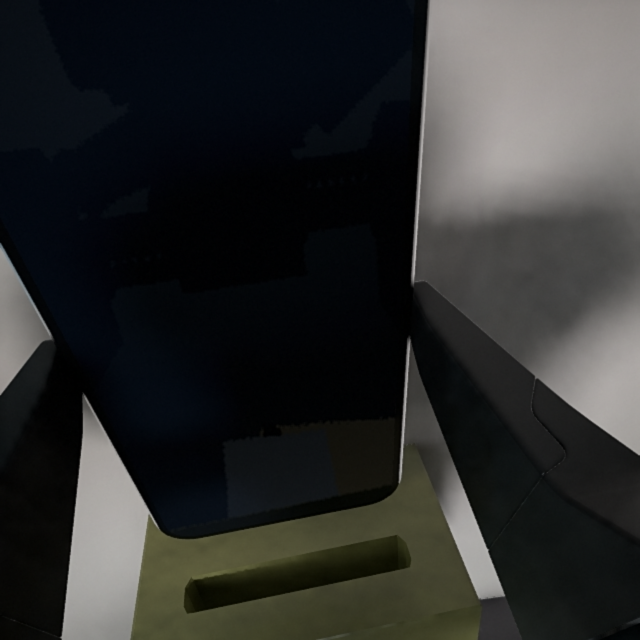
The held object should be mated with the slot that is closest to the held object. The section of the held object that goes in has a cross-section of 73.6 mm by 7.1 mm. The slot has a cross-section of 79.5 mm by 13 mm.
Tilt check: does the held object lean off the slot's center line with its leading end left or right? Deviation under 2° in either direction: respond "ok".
ok
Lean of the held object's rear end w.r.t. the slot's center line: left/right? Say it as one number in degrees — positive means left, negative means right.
0
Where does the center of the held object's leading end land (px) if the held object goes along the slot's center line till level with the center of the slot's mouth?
(298, 573)
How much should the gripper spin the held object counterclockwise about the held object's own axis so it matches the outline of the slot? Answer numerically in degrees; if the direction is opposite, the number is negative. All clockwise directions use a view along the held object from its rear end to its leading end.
0
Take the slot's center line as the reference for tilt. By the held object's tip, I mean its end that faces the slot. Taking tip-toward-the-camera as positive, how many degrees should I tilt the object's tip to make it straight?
7 degrees
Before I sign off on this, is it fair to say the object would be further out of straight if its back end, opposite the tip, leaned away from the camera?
No
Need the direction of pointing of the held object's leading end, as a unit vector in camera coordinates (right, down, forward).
[0.07, 0.75, 0.66]
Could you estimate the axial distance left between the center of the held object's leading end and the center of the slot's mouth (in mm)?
34
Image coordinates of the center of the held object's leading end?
(284, 513)
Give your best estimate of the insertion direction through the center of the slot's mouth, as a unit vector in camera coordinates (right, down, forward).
[0.10, 0.83, 0.56]
